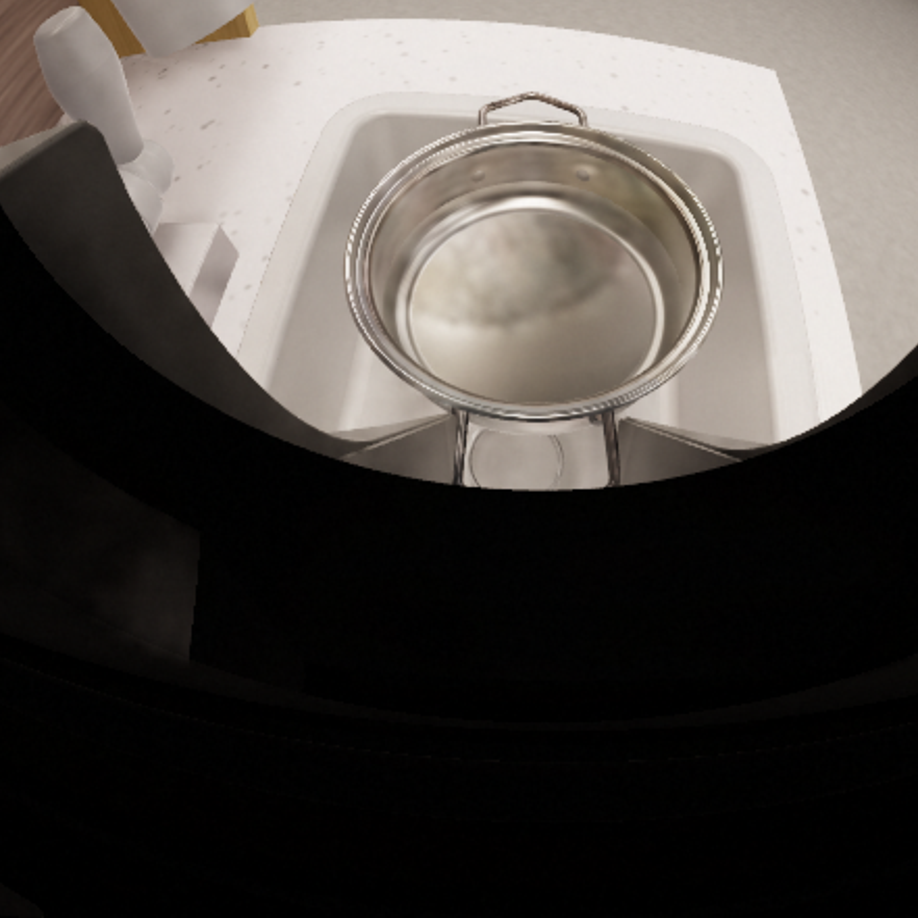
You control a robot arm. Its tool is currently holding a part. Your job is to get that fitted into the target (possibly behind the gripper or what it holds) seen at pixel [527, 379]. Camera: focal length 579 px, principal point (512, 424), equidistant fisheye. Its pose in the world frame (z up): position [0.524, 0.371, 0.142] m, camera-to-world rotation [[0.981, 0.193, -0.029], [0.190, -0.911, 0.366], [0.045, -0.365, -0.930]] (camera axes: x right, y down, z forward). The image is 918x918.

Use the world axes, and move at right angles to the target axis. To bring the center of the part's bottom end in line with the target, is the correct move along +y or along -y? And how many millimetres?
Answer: -y, 23.5 mm

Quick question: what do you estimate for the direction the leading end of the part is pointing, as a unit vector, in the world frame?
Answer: [0.06, 0.01, -1.00]

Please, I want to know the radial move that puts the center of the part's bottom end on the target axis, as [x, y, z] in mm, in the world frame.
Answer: [2.9, -23.5, 0.0]

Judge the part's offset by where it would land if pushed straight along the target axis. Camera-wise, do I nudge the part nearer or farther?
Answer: nearer

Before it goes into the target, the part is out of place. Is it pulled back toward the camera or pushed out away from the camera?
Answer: Pushed out

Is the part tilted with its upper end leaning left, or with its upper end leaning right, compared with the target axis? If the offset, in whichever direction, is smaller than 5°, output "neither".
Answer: neither

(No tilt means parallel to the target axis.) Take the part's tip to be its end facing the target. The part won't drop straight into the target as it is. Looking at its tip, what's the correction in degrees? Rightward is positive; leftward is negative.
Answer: -3°
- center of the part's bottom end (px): (532, 304)
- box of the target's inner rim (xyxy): [195, 109, 777, 805]
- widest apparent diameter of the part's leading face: 270 px
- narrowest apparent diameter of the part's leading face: 225 px
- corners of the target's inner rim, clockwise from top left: (357, 109), (737, 150), (777, 805), (195, 753)
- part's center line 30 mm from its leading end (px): (534, 241)
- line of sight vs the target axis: 26°
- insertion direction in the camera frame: [-0.04, 0.36, 0.93]
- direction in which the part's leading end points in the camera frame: [0.02, 0.36, 0.93]
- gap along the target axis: 3.7 mm
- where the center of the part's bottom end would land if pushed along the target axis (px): (531, 310)
